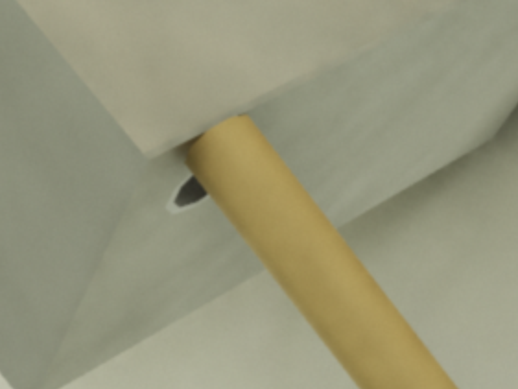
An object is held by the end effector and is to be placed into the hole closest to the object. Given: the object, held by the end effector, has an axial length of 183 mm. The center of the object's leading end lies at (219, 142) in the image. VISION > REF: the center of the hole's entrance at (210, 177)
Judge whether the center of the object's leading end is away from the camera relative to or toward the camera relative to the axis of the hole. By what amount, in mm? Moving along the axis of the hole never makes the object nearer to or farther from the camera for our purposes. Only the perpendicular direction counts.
toward, 7.8 mm
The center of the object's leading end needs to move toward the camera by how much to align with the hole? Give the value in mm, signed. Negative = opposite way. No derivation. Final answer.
-7.8
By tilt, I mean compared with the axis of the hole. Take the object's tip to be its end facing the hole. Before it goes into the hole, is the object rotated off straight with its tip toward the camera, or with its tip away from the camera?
It's rotated with its tip away from the camera.
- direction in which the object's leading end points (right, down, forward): [-0.61, -0.77, 0.20]
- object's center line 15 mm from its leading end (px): (326, 281)
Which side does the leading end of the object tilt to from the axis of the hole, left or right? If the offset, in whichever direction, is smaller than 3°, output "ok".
ok
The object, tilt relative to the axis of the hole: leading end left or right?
right
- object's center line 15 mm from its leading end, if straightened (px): (334, 280)
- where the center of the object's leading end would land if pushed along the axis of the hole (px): (215, 137)
